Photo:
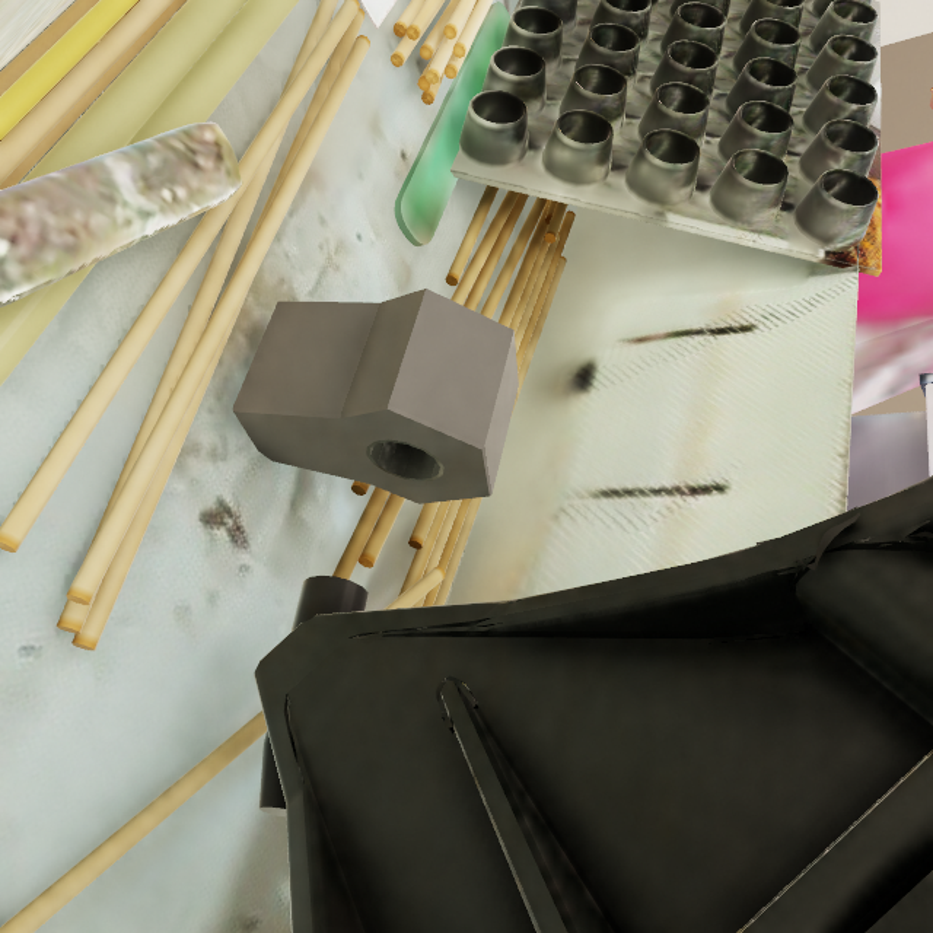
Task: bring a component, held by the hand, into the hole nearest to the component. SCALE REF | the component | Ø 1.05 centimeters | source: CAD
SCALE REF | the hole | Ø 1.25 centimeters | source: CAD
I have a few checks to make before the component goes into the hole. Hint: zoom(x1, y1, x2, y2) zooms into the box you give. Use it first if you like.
zoom(220, 380, 480, 640)
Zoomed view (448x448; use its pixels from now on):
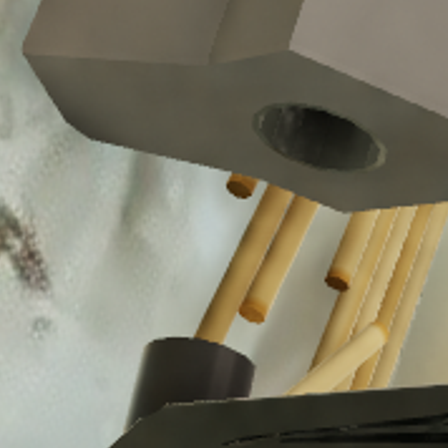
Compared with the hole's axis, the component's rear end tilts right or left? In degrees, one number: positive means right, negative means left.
5
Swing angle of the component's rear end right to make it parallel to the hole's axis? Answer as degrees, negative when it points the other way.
-5
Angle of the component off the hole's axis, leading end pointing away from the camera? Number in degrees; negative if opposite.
5
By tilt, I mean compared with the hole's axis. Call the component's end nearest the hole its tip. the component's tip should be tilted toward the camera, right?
yes
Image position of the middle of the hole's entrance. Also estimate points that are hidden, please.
(319, 139)
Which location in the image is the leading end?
(199, 361)
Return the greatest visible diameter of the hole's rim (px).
123 px
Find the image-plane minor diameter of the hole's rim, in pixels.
55 px
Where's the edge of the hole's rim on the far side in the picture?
(310, 164)
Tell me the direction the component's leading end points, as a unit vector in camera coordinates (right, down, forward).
[0.12, -0.84, 0.52]
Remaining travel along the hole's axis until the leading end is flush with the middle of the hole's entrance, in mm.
24.7 mm
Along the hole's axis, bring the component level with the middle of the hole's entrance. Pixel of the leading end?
(274, 129)
